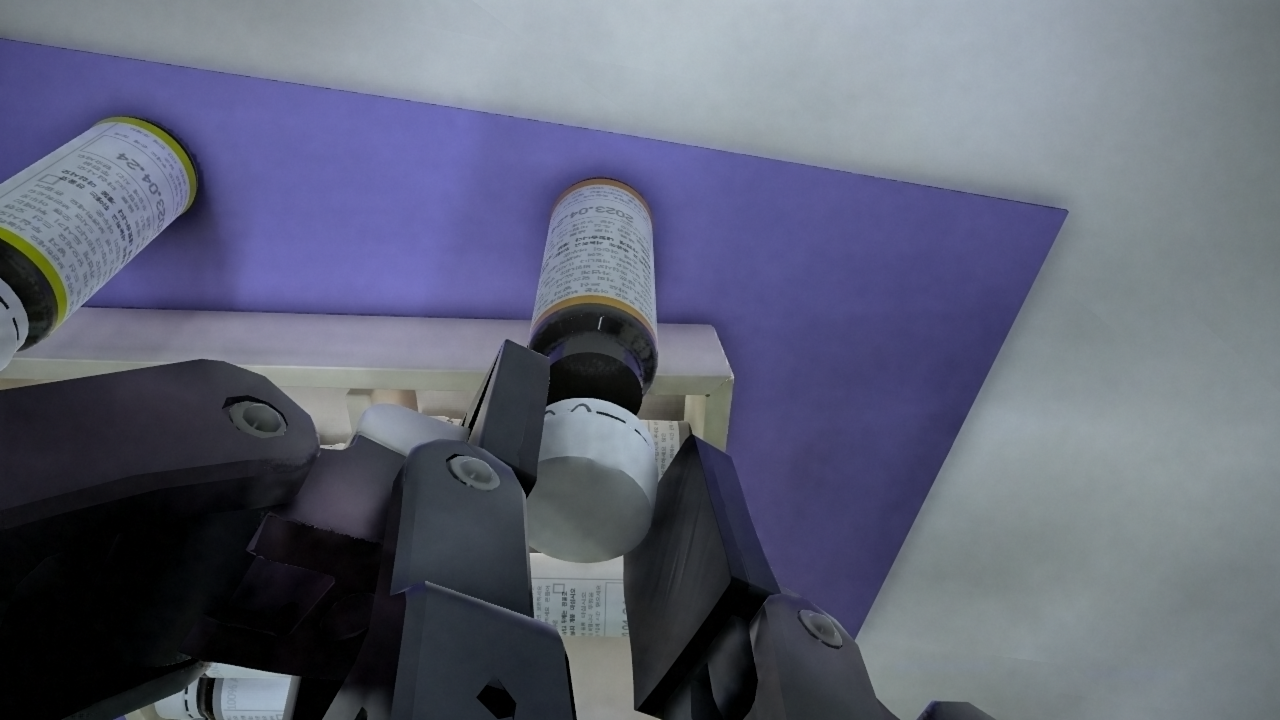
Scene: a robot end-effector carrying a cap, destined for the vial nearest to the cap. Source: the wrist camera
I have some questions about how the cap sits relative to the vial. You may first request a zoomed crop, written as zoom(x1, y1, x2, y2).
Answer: zoom(430, 240, 720, 530)
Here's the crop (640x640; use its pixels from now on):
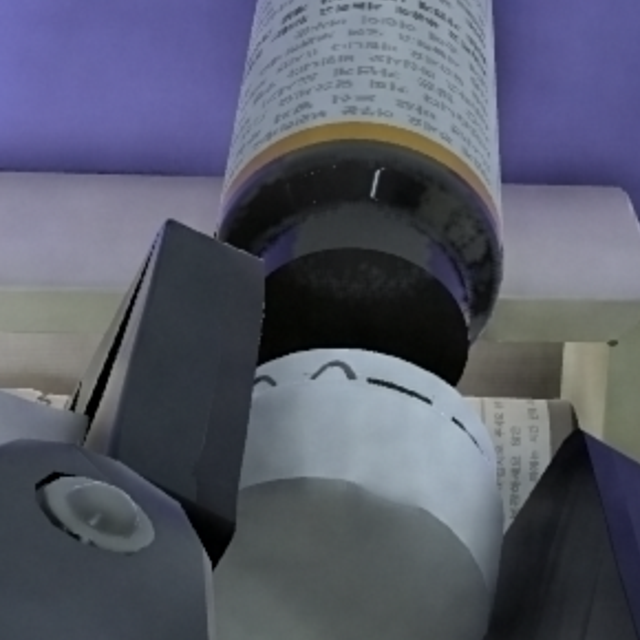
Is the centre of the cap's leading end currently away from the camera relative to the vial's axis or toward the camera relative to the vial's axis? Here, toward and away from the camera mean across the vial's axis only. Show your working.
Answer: Leading end at [350, 464], vial at [352, 344]
Gap along the axis ≈ 17.1 mm
Pushed straight on, it lands at [359, 321]
Its miss has a component of 23.8 px toward the camera
Scale that way ≈ 10.36 px/mm
Offset = 23.8 / 10.36 = 2.3 mm
Final answer: toward
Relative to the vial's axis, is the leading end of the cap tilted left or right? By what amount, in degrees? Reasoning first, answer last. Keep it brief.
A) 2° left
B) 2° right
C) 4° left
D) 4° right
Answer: Leading end at [350, 464]
10 mm back along its center line: [332, 564]
If it were straight, that would be at [343, 564]
The difference has a component of 11.3 px left
At about 15.33 px/mm, that's 11.3 / 15.33 = 0.7 mm
Its tail end leans asin(0.7 / 10) = 4° that way, so its leading end points right
Final answer: D
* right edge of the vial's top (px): [469, 351]
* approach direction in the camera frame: [-0.01, -0.56, 0.83]
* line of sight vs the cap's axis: 41°
